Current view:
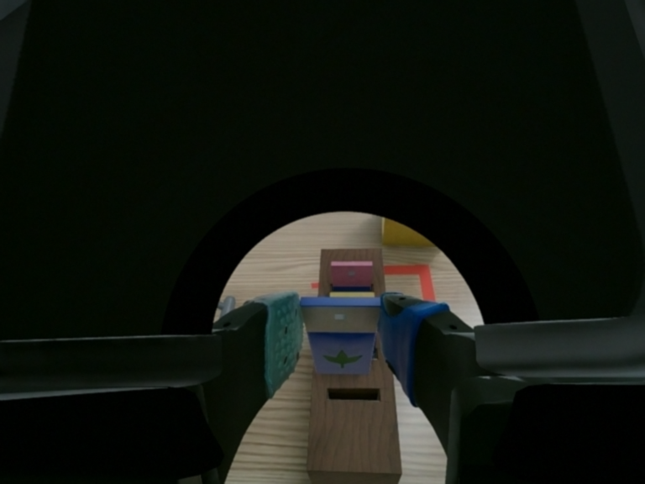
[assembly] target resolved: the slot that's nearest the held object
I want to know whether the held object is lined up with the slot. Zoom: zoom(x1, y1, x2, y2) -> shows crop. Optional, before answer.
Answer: zoom(230, 220, 440, 430)
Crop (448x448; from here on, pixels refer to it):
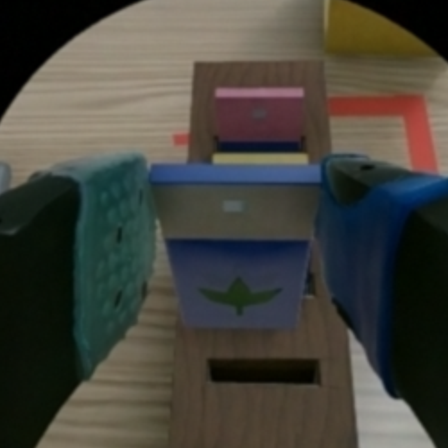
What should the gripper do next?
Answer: Swing the held object's top 8° to the far side, pivoting on its lower end. Shift the held object 5.0 mm right. Then guide it straight in.
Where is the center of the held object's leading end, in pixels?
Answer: (240,321)
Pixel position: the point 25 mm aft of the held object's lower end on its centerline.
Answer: (239,285)
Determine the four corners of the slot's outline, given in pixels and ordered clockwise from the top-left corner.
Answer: (206,358), (317,360), (319,385), (205,383)
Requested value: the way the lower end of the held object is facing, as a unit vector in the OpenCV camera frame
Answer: [0.05, 0.58, 0.81]
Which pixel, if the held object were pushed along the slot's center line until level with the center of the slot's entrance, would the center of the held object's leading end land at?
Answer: (242,373)
